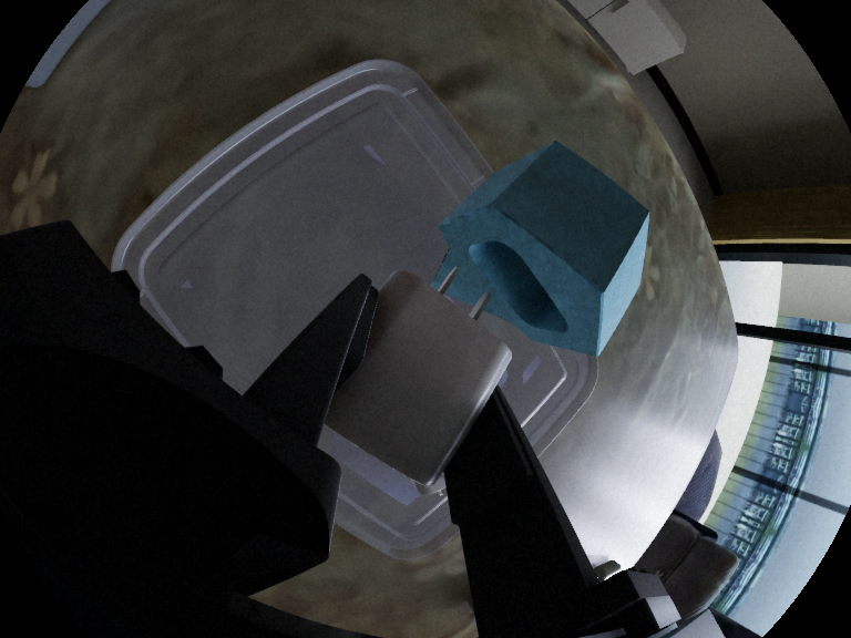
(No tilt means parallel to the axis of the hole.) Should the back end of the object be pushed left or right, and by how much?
Left, 8°
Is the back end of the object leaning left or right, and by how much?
Right, 8°
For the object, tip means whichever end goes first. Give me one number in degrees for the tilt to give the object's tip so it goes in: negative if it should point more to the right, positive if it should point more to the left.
-8°
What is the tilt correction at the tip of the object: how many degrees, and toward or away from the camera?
7° toward the camera
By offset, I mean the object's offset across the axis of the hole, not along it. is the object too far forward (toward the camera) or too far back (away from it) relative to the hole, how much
too far forward, 10.5 mm
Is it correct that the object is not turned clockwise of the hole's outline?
Yes
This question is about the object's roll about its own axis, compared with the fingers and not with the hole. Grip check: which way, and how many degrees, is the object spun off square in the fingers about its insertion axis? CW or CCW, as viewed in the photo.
CCW 10°
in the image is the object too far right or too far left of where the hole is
too far left
